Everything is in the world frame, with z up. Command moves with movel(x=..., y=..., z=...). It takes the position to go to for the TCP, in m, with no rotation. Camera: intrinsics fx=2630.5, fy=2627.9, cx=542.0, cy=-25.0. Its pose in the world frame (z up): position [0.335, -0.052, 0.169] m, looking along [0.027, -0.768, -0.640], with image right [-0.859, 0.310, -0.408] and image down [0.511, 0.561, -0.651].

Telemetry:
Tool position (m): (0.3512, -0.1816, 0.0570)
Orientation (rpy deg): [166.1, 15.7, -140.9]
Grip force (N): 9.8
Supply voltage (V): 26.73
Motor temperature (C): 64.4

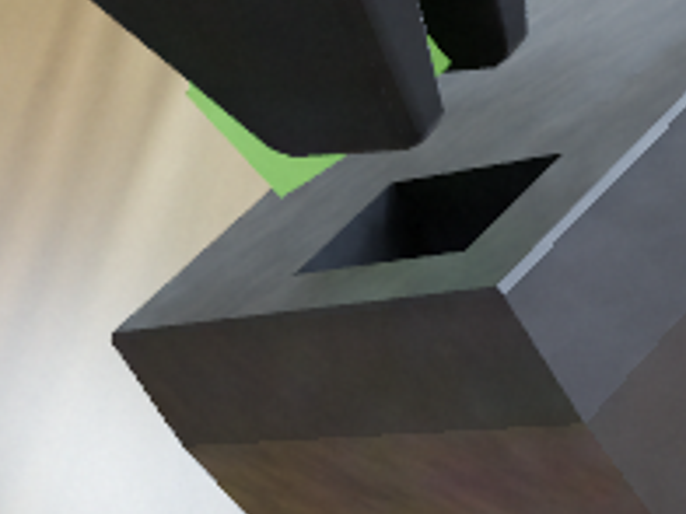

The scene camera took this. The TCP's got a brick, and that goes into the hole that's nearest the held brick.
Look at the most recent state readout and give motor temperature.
64.4 C
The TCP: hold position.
movel(x=0.3512, y=-0.1816, z=0.0570)
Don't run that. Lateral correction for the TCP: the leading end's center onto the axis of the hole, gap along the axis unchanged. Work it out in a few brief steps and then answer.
Now at (0.3512, -0.1816, 0.0570)
Move by (-0.0004, 0.0018, 0.0009)
x: 0.3512 - 0.0004 = 0.3508
y: -0.1816 + 0.0018 = -0.1798
z: 0.0570 + 0.0009 = 0.0579
=> movel(x=0.3508, y=-0.1798, z=0.0579)
